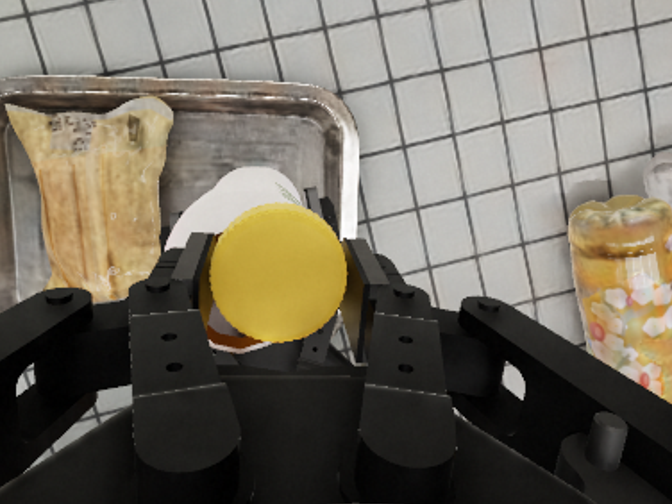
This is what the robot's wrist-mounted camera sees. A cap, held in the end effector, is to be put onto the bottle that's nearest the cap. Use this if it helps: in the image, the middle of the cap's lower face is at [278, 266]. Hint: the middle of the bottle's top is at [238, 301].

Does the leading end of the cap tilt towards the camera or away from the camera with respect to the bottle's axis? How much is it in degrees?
0°

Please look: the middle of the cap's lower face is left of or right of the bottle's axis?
right

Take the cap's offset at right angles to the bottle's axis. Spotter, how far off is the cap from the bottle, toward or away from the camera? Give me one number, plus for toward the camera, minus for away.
+13 mm

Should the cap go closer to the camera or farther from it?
Farther

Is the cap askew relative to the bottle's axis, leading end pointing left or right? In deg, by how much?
0°

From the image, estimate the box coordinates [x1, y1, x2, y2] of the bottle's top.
[183, 248, 293, 353]

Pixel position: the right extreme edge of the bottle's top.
[293, 304]

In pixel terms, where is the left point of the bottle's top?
[183, 298]

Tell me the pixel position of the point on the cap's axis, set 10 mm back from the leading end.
[279, 275]

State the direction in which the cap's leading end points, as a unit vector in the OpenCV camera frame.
[-0.12, -0.14, 0.98]

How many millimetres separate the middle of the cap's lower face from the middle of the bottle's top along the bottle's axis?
5 mm

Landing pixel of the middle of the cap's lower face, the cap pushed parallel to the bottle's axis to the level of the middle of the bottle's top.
[278, 263]

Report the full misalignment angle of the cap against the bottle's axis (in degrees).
0°
